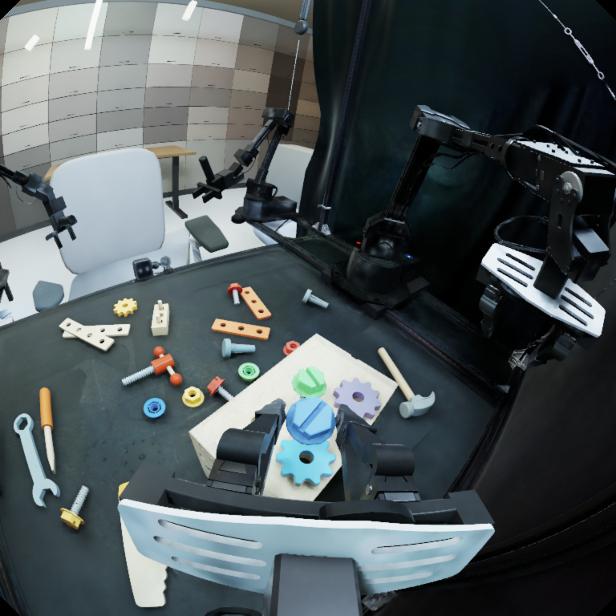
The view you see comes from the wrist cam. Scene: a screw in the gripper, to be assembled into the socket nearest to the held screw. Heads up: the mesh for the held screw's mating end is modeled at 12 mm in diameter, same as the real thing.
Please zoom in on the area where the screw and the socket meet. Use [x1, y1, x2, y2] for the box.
[250, 380, 350, 480]
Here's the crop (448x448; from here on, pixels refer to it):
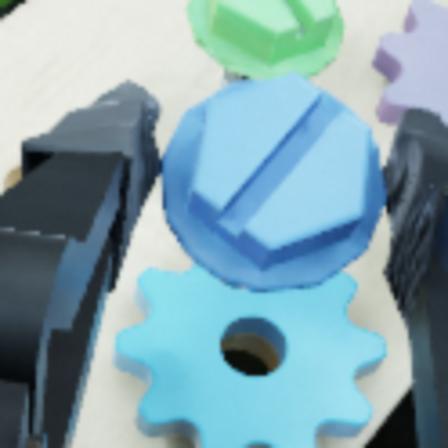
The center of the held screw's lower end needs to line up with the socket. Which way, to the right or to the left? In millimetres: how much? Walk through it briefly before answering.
Lower end at (241,261), socket at (254,346)
Gap along the axis ≈ 28.7 mm
Pushed straight in, it lands at (219,325)
Its miss has a component of 39.7 px to the left
Scale that way ≈ 5.07 px/mm
Offset = 39.7 / 5.07 = 7.8 mm
Final answer: right, 7.8 mm
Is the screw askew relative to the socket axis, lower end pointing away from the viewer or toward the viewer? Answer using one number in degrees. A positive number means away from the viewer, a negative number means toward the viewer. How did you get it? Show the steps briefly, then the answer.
Lower end at (241,261)
50 mm back along its center line: (278,179)
If it were straight, that would be at (291,113)
The difference has a component of 61.8 px toward the viewer
At about 5.51 px/mm, that's 61.8 / 5.51 = 11.2 mm
Its rear end leans asin(11.2 / 50) = 13° that way, so its lower end points away from the viewer
Final answer: 13
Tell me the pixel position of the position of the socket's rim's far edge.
(264,318)
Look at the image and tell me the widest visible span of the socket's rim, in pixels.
68 px
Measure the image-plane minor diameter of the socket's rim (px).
59 px
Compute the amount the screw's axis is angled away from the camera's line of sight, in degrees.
16 deg
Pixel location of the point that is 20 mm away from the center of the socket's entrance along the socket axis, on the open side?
(271,304)
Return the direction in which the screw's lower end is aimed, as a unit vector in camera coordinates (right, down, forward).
[-0.12, 0.64, 0.76]
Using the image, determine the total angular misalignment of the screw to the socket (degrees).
13 deg
